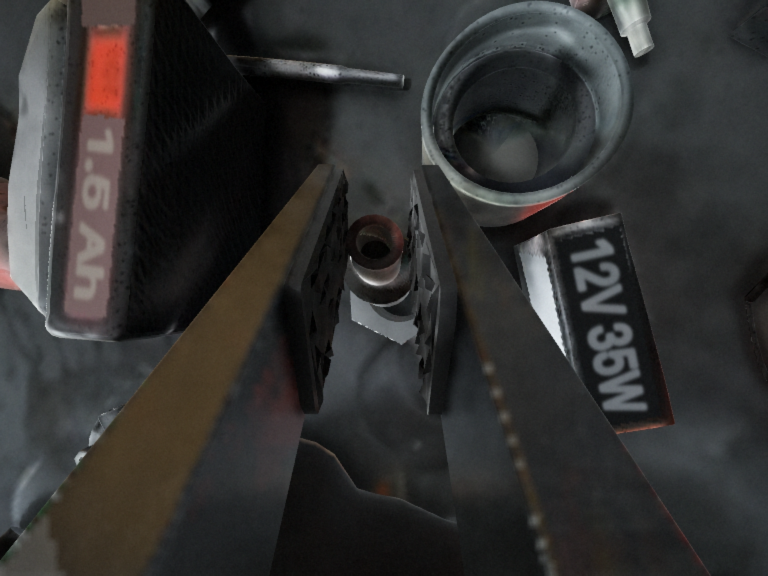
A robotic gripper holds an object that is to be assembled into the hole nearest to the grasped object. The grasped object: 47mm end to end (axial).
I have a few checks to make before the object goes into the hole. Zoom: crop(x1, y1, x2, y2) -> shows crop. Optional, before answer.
crop(340, 190, 510, 360)
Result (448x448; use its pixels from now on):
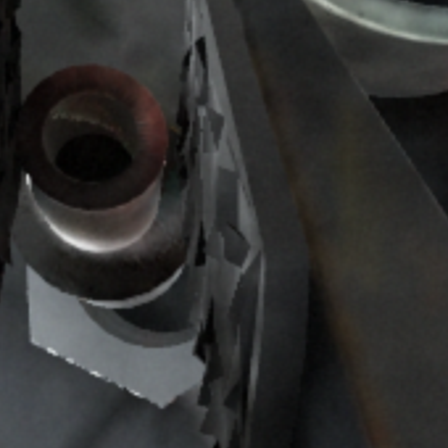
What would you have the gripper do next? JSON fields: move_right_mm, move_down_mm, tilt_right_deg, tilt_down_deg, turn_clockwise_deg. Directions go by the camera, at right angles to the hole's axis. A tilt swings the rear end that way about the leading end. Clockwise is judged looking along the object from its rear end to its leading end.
{"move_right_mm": 4.2, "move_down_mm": 3.6, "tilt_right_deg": -3, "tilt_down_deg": 8, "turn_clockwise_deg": 0}
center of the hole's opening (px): [152, 260]
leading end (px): [116, 233]
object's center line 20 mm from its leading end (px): [108, 203]
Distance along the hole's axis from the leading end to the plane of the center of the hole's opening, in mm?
Unclear when looking along the axis: probably 5 to 20 mm. A side view would help.
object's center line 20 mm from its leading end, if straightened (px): [99, 228]
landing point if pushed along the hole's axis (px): [122, 234]
